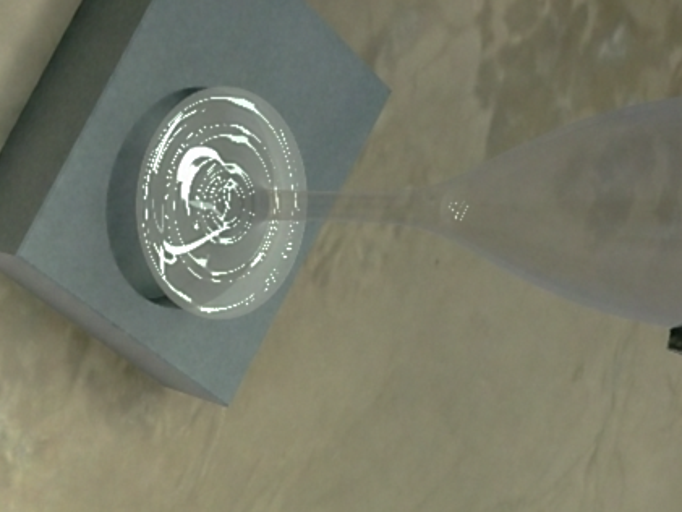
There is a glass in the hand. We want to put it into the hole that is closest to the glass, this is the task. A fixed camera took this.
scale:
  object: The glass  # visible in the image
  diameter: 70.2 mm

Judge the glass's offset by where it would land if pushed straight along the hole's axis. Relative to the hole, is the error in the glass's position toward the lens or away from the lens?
Toward the lens
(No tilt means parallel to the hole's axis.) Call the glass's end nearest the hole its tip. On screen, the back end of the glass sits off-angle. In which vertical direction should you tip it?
Down
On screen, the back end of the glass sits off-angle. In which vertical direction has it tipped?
Up
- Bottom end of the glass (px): (219, 204)
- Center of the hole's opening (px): (192, 199)
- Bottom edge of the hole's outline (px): (170, 308)
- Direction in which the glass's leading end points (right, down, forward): [-0.63, -0.12, 0.77]
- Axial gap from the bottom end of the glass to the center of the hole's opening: 27 mm
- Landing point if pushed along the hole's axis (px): (162, 192)
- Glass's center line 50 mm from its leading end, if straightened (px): (339, 227)
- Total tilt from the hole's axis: 7 degrees
